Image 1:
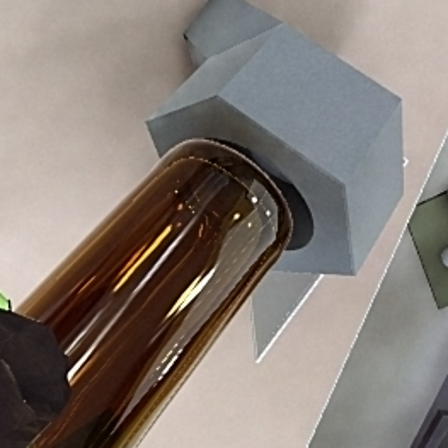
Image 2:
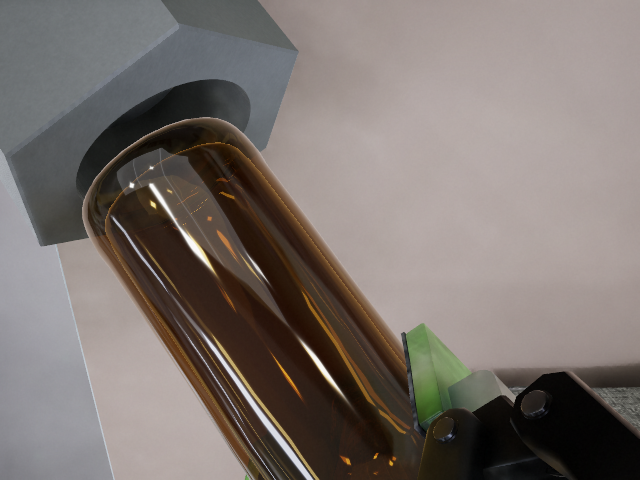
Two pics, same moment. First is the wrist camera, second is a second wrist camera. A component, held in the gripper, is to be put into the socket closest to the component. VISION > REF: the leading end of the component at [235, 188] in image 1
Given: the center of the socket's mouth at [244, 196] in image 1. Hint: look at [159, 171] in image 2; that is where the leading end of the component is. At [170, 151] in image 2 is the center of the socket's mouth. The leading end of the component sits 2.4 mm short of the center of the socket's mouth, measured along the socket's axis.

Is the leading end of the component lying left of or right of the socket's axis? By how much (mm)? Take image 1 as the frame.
Left, 4.5 mm

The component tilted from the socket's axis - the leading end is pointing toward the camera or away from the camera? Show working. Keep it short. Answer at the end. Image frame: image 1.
Leading end at [235, 188]
50 mm back along its center line: [145, 293]
If it were straight, that would be at [149, 295]
The difference has a component of 1.3 px away from the camera
At about 0.89 px/mm, that's 1.3 / 0.89 = 1.5 mm
Its tail end leans asin(1.5 / 50) = 2° that way, so its leading end points toward the camera
So: Toward

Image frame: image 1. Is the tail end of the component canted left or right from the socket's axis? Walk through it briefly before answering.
Leading end at [235, 188]
50 mm back along its center line: [145, 293]
If it were straight, that would be at [149, 295]
The difference has a component of 4.8 px left
At about 3.15 px/mm, that's 4.8 / 3.15 = 1.5 mm
Its tail end leans asin(1.5 / 50) = 2° that way, so its leading end points right
So: Left

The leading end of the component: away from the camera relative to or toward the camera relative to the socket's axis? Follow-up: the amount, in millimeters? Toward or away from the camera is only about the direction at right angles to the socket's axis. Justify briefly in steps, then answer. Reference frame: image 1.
Image 1: leading end at [235, 188], socket at [244, 196]
Image 2: leading end at [159, 171], socket at [170, 151]
Let g be the gap along the axis, d the offset away from image 1's camera, and s the offset to the right in image 1
s ≈ -4.5 mm
In image 1 it looks -0.1 mm out along the axis: 0.87 g + 0.49 d + 0.01 s = -0.1
In image 2 it looks -5.8 mm across the axis (right is positive): 0.9 d + 0.43 s = -5.8
Solving: g = 2.4 mm, d = -4.3 mm
So: Toward, 4.3 mm
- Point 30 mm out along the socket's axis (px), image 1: [197, 256]
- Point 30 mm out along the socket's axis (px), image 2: [226, 231]
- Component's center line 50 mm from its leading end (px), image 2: [257, 307]
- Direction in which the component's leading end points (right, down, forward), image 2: [-0.59, -0.79, 0.16]
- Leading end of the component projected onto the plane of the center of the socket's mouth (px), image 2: [155, 164]
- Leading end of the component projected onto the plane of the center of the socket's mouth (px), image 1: [238, 184]
